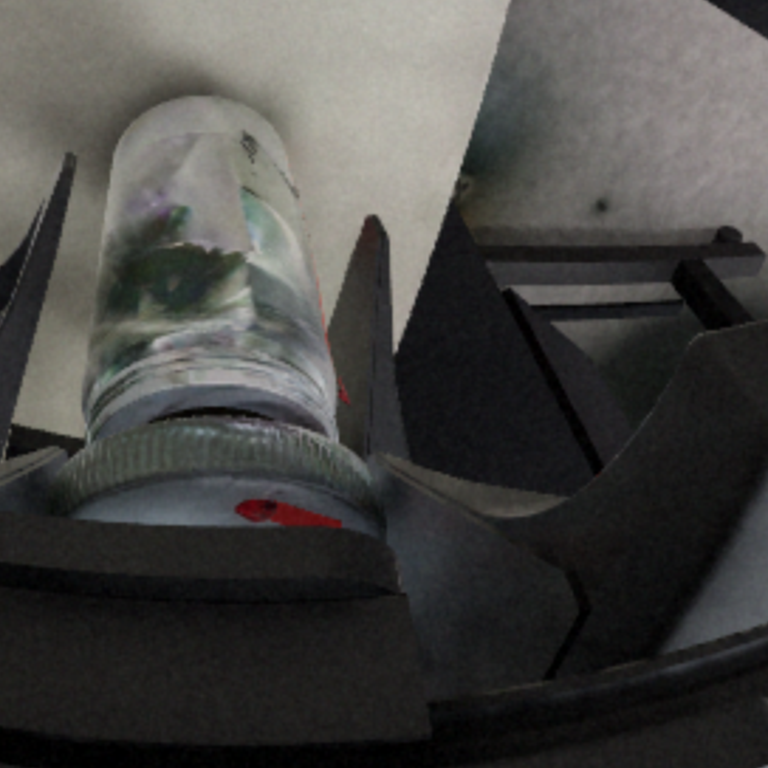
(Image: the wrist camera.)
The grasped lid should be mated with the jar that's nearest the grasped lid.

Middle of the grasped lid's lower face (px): (213, 513)
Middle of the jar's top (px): (212, 465)
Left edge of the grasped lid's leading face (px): (47, 511)
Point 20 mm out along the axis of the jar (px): (216, 548)

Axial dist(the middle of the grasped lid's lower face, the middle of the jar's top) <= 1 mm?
No
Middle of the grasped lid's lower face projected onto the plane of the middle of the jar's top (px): (209, 432)

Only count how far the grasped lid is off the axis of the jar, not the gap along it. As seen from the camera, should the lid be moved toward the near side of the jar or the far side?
far

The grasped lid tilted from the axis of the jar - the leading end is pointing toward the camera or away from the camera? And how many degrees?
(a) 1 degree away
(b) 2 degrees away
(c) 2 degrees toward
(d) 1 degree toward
c

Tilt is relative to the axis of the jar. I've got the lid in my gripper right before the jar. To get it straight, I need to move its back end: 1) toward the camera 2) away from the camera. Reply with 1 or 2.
1

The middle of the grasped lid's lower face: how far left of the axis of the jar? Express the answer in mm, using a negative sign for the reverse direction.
0

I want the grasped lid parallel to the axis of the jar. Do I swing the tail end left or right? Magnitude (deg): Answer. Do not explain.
0 degrees

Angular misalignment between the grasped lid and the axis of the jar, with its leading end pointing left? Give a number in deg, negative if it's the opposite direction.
0
